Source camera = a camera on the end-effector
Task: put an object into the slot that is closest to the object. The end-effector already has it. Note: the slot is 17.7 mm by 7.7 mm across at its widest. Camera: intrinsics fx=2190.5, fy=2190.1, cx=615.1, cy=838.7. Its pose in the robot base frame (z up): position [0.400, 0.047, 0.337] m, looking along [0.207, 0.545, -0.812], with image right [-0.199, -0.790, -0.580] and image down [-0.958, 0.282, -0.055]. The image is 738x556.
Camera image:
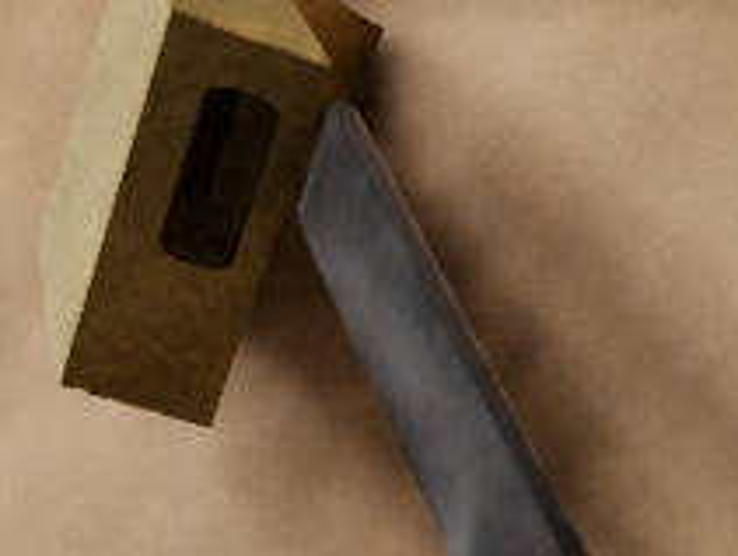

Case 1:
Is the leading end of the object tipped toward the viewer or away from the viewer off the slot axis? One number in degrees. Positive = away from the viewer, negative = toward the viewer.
-13.2
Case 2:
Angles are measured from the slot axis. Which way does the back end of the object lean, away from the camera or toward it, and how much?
Away from the camera, 13.2 degrees.
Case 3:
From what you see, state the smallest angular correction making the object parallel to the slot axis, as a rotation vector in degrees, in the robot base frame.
[-3, 11, 7]
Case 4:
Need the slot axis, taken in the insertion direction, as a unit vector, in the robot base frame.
[0.73, 0.49, -0.48]
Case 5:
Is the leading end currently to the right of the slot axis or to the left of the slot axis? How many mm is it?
10.1 mm right
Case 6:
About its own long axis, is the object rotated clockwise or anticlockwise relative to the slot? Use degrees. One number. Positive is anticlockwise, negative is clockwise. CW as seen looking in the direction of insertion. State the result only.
4.4
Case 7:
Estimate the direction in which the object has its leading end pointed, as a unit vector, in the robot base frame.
[0.86, 0.42, -0.30]
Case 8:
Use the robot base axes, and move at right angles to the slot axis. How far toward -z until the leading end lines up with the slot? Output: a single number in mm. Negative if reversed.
-6.4
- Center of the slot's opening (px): (219, 180)
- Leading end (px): (324, 161)
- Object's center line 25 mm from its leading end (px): (390, 297)
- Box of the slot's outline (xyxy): [159, 86, 279, 269]
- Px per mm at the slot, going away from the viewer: 10.4
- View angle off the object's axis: 31.0 deg
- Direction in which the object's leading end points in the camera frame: [-0.33, -0.69, 0.65]
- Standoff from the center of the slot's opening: 2.6 mm
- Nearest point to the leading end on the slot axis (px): (222, 188)
